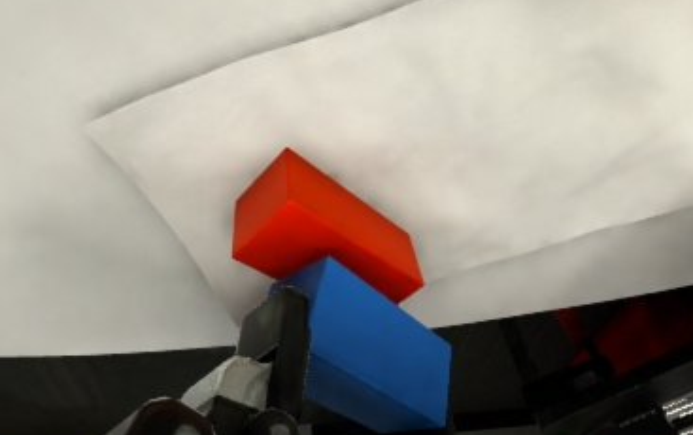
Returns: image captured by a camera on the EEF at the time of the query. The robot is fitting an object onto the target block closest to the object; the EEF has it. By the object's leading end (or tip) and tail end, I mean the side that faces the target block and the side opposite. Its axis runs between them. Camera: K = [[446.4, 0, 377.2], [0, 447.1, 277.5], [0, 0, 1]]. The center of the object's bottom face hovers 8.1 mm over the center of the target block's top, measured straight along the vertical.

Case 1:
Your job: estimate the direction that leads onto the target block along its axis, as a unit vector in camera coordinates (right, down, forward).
[-0.16, -0.74, 0.65]
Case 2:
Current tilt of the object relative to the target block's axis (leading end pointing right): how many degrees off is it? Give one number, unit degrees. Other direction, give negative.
19
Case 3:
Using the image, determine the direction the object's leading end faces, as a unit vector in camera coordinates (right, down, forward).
[0.16, -0.81, 0.57]
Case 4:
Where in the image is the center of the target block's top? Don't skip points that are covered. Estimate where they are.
[336, 273]
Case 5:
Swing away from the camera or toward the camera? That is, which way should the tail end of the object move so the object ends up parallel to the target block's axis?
Toward
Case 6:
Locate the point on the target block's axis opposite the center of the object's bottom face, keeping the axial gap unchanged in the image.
[338, 293]
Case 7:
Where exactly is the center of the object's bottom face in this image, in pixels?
[365, 315]
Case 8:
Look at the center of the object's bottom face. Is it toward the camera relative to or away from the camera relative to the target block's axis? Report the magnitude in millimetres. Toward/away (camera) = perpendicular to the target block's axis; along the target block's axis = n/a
Away, 13.6 mm
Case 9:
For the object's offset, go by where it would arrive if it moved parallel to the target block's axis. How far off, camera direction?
13.6 mm too far from the camera.
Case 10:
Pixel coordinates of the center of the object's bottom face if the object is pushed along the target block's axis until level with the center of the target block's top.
[362, 296]
